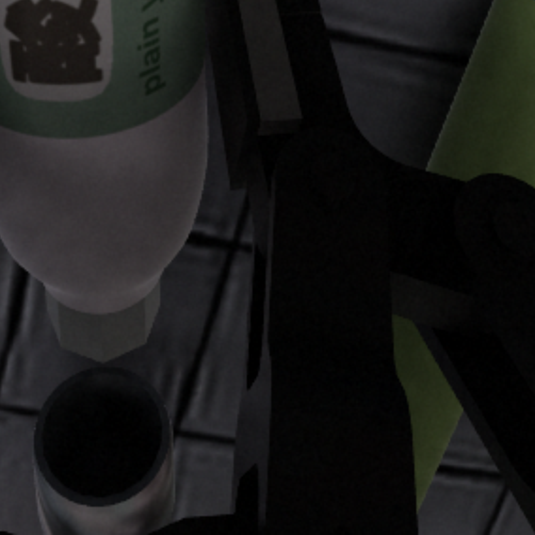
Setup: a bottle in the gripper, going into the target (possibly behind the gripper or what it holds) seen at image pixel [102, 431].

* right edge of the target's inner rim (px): (162, 421)
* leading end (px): (103, 306)
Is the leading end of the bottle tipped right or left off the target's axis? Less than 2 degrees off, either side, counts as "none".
none
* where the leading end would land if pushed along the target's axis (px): (112, 406)
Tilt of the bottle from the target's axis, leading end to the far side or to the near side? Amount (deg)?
5 degrees to the far side
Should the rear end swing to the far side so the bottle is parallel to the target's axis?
yes
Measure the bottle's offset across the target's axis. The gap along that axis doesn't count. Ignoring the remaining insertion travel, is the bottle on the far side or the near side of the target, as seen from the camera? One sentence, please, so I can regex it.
It is on the far side.
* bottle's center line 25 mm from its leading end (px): (96, 196)
